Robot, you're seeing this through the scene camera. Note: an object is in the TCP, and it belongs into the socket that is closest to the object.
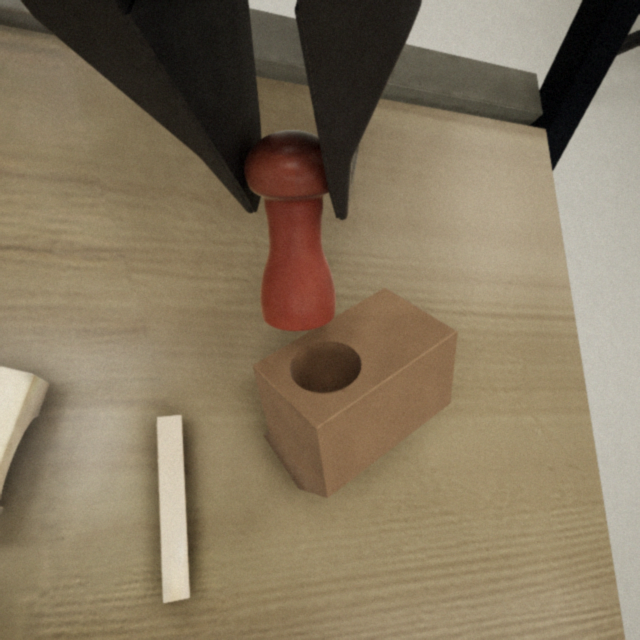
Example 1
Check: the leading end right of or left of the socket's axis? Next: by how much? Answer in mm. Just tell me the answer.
left, 7 mm
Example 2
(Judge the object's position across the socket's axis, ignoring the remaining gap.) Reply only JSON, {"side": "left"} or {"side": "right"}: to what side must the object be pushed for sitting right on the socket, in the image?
{"side": "right"}
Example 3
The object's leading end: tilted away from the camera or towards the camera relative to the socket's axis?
towards
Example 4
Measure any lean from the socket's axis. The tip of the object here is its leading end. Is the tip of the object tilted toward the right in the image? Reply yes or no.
no
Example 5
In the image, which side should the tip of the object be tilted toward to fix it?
Right
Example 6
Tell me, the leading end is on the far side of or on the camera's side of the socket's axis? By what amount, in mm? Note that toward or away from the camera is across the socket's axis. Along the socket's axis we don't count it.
far side, 3 mm
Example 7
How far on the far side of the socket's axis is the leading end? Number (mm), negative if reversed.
3
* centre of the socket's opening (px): [325, 365]
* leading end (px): [298, 315]
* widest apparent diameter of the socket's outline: 72 px
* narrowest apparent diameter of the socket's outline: 51 px
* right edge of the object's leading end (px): [335, 313]
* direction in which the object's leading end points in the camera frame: [0.02, 0.89, 0.46]
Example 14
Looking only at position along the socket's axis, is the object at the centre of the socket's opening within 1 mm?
no
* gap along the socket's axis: 22 mm
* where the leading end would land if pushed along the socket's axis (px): [306, 362]
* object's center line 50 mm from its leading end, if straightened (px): [276, 172]
